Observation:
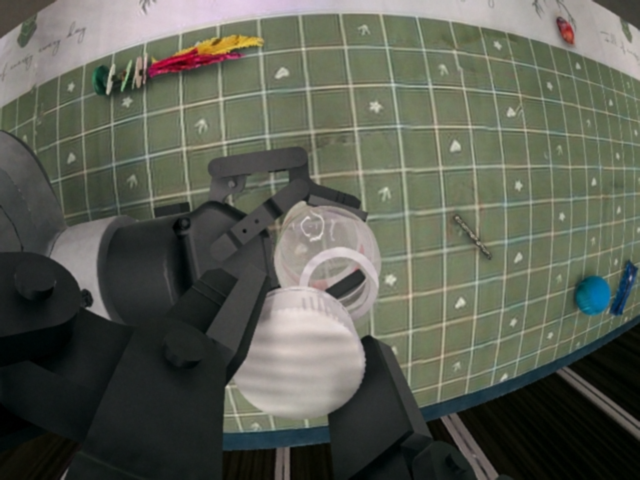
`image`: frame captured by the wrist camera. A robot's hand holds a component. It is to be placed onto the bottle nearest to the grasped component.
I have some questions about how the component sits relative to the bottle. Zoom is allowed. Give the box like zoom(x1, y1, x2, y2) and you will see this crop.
zoom(130, 150, 420, 440)
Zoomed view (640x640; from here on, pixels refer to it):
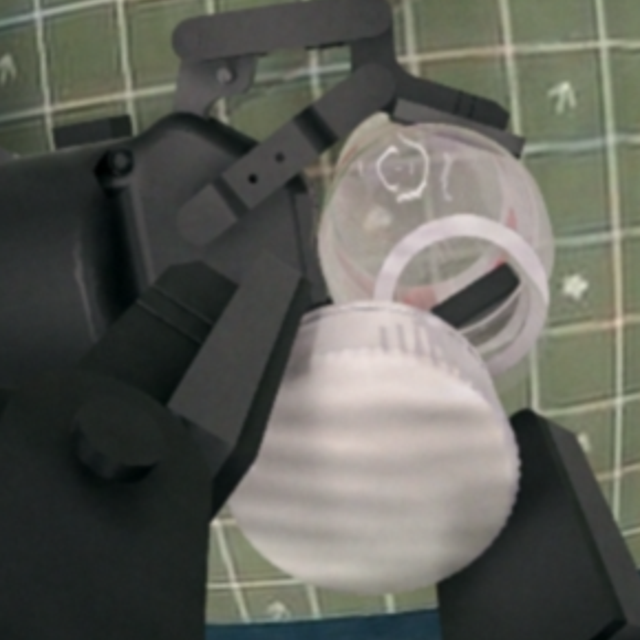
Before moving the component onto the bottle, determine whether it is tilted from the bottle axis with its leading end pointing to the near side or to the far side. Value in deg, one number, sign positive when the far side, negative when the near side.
0
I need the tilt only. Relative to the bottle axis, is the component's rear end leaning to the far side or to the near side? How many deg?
0°
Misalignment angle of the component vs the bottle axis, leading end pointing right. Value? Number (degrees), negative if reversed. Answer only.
0
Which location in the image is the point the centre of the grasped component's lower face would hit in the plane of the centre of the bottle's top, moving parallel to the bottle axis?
[366, 308]
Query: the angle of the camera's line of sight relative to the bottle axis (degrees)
20°
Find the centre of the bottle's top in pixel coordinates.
[462, 304]
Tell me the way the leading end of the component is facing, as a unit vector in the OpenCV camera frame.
[-0.08, -0.16, 0.98]
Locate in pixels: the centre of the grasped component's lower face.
[369, 419]
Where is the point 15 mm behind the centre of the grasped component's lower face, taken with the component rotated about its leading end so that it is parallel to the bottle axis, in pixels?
[371, 485]
